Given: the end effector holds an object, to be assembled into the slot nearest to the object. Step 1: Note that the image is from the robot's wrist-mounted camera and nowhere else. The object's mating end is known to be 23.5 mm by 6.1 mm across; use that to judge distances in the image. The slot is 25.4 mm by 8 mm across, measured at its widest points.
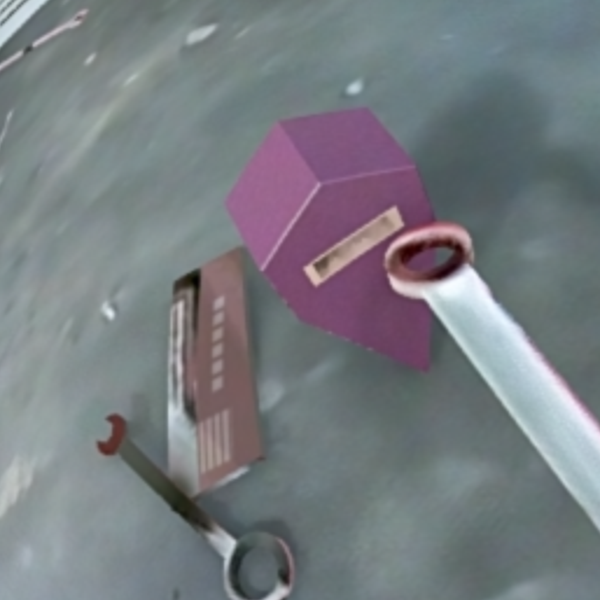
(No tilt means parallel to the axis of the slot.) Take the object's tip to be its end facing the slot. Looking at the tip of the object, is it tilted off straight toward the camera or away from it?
Away
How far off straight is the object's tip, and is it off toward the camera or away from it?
9.1°, away from the camera
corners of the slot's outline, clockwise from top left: (312, 264), (388, 212), (395, 228), (322, 279)
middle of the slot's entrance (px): (354, 245)
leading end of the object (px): (412, 237)
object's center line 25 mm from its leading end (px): (450, 285)
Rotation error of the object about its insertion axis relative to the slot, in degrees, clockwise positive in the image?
+6.5
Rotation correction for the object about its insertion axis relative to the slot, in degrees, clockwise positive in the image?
-6.5
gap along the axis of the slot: 12.0 mm
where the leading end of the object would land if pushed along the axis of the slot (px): (394, 213)
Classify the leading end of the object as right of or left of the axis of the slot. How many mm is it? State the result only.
14.2 mm right
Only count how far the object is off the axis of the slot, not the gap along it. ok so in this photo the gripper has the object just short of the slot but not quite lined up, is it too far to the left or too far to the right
too far to the right
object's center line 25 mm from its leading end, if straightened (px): (455, 293)
